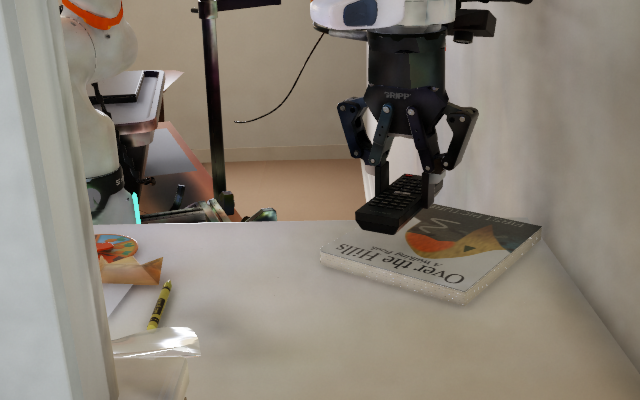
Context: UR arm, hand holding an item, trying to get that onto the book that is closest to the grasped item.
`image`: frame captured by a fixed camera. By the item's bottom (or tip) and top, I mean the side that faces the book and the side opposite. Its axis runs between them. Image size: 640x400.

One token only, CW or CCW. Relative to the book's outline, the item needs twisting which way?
CW
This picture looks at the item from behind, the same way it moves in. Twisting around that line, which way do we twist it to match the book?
Clockwise.
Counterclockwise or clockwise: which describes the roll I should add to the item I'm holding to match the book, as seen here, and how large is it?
Clockwise, 9°.
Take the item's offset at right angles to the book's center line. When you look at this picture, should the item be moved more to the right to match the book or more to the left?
right
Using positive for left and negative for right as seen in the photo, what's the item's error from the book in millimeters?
+32 mm
